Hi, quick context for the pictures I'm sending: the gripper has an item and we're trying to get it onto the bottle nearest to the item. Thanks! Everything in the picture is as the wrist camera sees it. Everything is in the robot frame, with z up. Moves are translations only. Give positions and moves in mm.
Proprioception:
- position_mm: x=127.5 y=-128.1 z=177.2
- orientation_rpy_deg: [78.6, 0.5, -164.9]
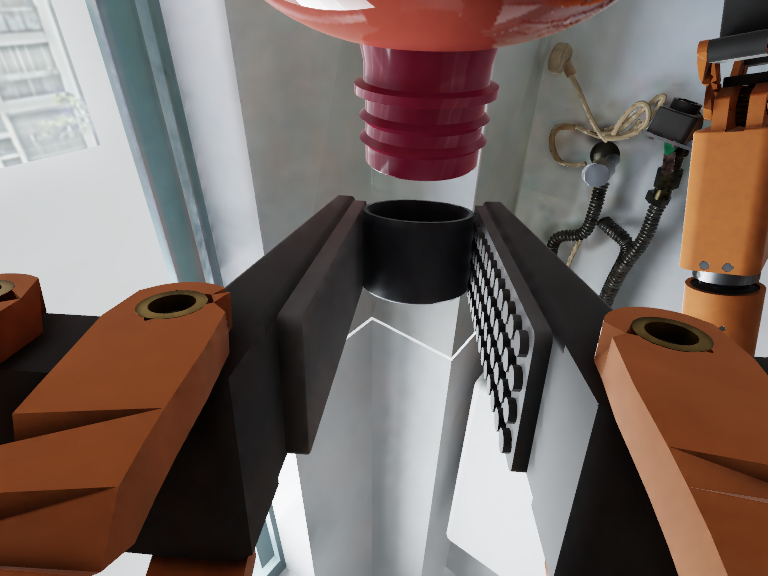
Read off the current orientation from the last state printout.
[78.6, 0.5, -164.9]
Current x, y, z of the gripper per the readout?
x=127.5 y=-128.1 z=177.2
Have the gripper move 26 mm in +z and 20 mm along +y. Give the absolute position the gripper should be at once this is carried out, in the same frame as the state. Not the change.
x=127.5 y=-108.1 z=203.2
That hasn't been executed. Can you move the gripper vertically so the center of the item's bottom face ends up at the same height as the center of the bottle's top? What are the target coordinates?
x=127.5 y=-128.1 z=163.5
